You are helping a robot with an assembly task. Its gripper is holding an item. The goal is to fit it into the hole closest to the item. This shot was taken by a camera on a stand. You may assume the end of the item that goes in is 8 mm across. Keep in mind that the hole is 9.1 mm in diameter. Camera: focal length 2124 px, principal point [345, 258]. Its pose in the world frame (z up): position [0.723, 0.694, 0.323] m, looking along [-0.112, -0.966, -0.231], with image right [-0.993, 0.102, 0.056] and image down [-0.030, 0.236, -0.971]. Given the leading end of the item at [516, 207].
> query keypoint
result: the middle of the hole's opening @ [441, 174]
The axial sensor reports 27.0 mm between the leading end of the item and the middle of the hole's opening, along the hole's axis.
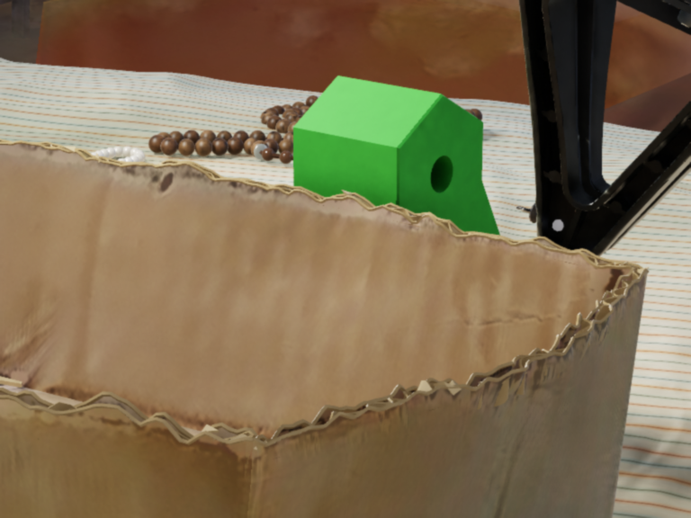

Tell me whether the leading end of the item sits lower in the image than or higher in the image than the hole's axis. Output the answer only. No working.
Lower
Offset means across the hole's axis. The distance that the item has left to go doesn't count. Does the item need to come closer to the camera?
No.
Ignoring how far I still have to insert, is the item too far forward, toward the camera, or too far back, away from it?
It's too far forward.
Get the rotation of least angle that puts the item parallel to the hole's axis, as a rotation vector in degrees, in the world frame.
[3, 3, 0]
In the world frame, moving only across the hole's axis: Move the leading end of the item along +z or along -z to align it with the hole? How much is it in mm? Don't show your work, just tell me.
2.3 mm +z
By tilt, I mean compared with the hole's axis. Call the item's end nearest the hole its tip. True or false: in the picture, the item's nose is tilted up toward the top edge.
True
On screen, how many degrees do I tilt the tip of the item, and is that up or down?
4°, down
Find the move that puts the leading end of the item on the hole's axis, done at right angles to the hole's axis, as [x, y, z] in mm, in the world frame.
[-5.3, -5.3, 2.3]
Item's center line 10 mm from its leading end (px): [552, 217]
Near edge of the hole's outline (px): [431, 172]
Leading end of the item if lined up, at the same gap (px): [535, 193]
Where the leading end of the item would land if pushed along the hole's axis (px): [422, 187]
